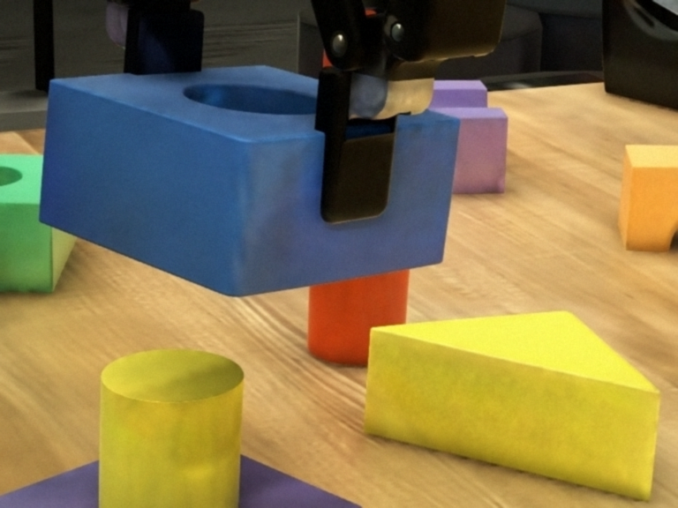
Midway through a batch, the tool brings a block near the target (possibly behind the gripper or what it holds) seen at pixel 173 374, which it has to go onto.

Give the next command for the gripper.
Swing the block's rear end 5° left and 3° towards the camera, pivoting on its lower end. Shift the block 1.81 cm left and 0.24 cm away from the camera. Then guide it straight on.
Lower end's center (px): (243, 242)
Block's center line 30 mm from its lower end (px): (254, 129)
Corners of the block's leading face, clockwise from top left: (36, 221), (251, 195), (449, 263), (233, 300)
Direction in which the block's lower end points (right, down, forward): [-0.11, 0.96, 0.25]
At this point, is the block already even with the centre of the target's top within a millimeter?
No
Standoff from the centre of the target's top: 3.74 cm
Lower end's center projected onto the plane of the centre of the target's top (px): (242, 377)
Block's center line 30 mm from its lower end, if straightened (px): (244, 130)
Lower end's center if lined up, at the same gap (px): (173, 239)
